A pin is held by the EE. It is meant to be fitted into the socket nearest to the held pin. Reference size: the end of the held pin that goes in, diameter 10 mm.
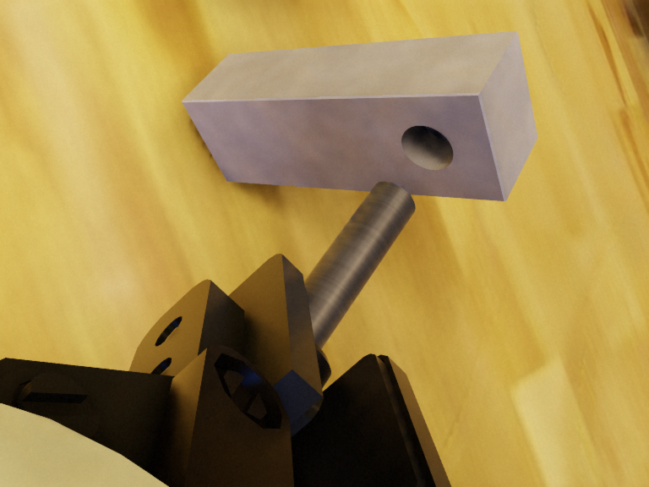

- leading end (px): [397, 194]
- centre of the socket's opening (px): [426, 148]
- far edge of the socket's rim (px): [416, 164]
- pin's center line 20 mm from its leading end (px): [348, 263]
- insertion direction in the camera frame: [0.48, -0.70, 0.54]
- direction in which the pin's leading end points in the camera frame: [0.53, -0.71, 0.46]
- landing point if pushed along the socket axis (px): [432, 138]
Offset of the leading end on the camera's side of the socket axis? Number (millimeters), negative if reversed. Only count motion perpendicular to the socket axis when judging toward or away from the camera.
4
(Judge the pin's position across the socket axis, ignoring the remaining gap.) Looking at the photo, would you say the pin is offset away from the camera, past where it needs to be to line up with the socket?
No
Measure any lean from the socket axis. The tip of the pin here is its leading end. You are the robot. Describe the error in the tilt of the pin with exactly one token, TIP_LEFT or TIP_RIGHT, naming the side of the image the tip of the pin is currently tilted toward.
TIP_RIGHT
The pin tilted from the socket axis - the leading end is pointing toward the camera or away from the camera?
toward
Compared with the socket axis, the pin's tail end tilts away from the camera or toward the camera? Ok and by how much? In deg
5° away
